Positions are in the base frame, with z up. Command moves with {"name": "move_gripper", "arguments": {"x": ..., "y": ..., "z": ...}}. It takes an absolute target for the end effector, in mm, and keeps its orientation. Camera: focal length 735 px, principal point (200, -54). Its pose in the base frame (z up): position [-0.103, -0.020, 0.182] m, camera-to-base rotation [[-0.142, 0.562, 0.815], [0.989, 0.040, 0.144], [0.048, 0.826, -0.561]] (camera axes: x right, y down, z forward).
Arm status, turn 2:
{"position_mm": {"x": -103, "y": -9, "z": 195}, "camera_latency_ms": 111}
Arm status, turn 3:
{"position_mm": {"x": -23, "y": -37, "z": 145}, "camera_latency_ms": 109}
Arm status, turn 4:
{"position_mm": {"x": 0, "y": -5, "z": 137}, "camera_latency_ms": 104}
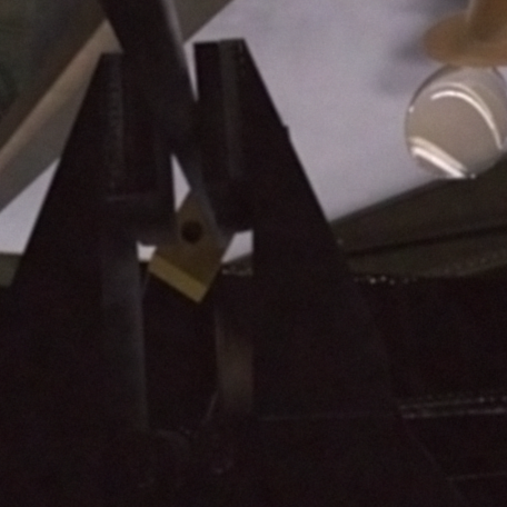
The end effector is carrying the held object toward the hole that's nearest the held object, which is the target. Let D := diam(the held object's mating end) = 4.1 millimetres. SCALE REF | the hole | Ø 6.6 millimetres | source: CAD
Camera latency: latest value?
104 ms
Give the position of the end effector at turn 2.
{"x": -103, "y": -9, "z": 195}
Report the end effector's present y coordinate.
-5
